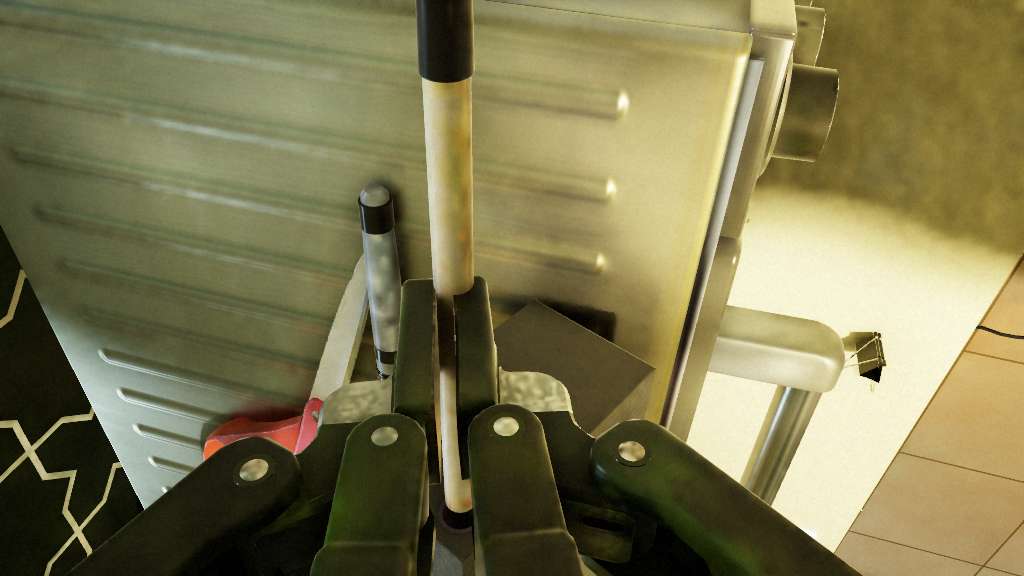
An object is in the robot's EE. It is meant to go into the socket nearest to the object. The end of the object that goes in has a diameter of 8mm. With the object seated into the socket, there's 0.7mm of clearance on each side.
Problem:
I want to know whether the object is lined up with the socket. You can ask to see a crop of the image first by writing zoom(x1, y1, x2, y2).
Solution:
zoom(410, 460, 510, 560)
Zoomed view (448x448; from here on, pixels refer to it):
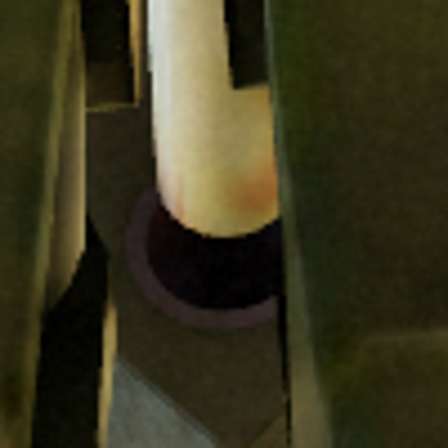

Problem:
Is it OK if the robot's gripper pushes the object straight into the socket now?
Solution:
Yes. It's lined up and straight, so guide it straight in.

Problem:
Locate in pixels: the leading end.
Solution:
(227, 181)

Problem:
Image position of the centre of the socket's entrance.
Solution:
(225, 239)

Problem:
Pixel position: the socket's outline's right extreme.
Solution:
(306, 236)

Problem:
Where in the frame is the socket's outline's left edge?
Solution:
(144, 243)

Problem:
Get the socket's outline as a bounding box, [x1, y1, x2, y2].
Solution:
[145, 171, 305, 310]

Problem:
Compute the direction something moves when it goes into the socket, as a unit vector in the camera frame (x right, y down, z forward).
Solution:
[-0.04, 0.77, 0.63]

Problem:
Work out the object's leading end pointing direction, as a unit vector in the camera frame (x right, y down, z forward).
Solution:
[-0.02, 0.79, 0.61]

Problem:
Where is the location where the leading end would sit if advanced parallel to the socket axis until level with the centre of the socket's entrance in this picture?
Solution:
(228, 244)
